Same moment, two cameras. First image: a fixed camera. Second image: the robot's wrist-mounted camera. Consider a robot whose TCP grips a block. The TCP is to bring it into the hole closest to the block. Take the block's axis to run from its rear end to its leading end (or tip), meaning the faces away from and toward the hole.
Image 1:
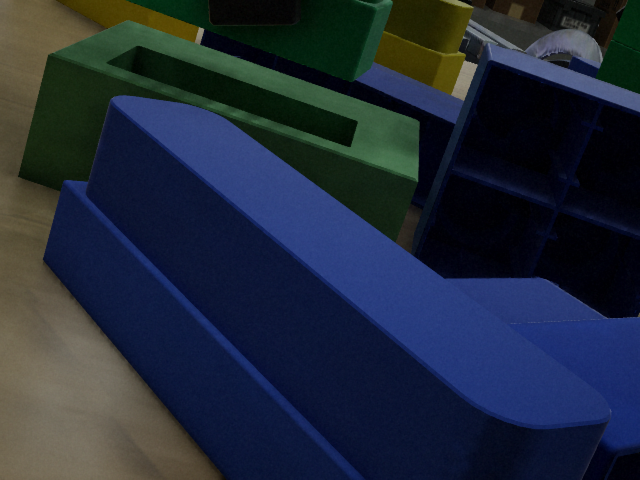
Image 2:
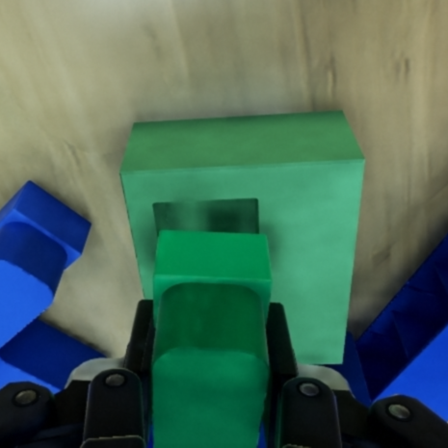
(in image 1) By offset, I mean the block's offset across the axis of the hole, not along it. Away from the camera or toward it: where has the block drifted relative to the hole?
Toward it
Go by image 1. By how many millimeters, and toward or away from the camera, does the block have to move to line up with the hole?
0.6 mm away from the camera.
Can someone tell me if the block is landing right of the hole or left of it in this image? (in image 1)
It's landing left of it.
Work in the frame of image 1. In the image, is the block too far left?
Yes
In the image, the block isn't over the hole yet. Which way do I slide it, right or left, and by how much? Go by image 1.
Right, 1.8 mm
